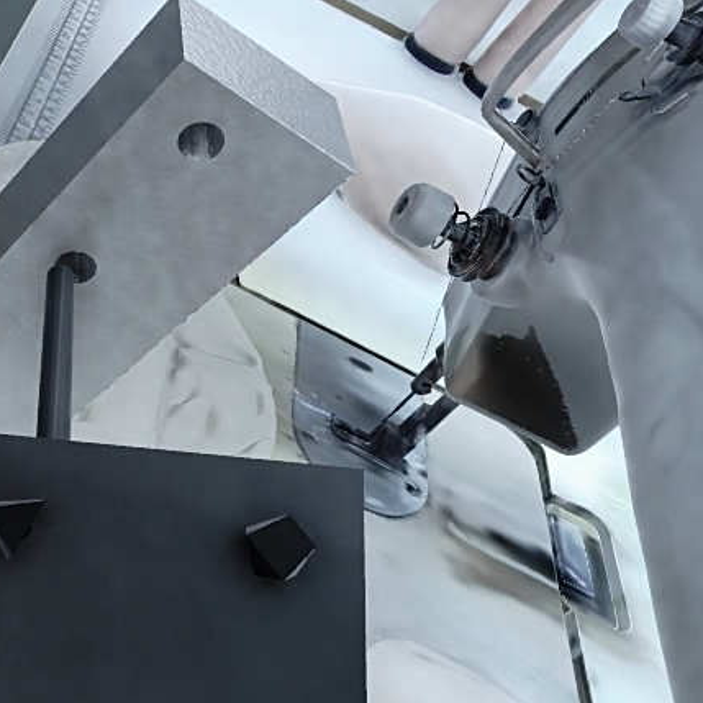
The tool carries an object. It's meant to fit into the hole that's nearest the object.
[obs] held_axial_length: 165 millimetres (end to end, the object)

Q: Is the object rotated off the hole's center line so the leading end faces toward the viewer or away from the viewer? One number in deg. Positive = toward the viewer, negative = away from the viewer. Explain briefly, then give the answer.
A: If it were straight, the object would be seen about 41° from end-on
It's seen about 29° from end-on
Its tail end leans 41 - 29 = 12° toward the viewer, so its leading end points away from the viewer
Answer: -12
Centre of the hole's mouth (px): [75, 267]
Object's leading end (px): [60, 276]
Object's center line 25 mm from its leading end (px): [58, 329]
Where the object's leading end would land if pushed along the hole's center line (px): [60, 268]
